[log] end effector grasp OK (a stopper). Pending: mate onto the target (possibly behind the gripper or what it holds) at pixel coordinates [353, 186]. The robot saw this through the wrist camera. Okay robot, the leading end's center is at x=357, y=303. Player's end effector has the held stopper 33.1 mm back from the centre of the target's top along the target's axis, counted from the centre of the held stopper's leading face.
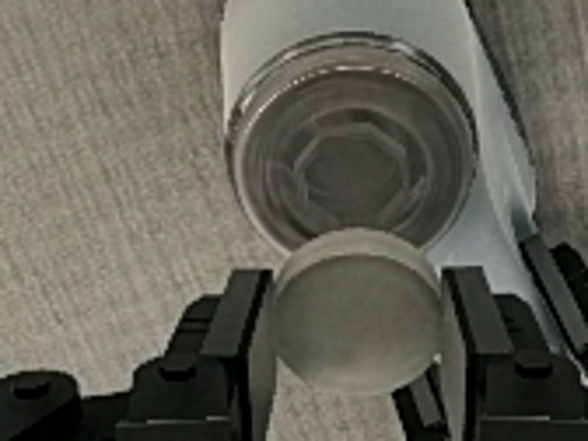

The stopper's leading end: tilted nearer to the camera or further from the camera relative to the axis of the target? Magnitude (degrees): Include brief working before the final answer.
Leading end at x=357, y=303
10 mm back along its center line: x=357, y=335
If it were straight, that would be at x=358, y=335
The difference has a component of 0.4 px nearer to the camera
At about 4.83 px/mm, that's 0.4 / 4.83 = 0.1 mm
Its rear end leans asin(0.1 / 10) = 1° that way, so its leading end points further from the camera
Answer: 1° further

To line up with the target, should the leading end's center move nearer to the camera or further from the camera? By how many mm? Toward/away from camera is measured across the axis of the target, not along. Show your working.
Leading end at x=357, y=303, target at x=353, y=186
Gap along the axis ≈ 33.1 mm
Pushed straight on, it lands at x=354, y=216
Its miss has a component of 29.7 px further from the camera
Scale that way ≈ 4.3 px/mm
Offset = 29.7 / 4.3 = 6.9 mm
Answer: 6.9 mm nearer

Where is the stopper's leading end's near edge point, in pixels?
x=354, y=228

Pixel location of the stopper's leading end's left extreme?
x=272, y=305

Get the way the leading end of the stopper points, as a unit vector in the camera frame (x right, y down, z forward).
[-0.01, -0.40, 0.92]

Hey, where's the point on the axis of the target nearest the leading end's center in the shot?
x=356, y=270
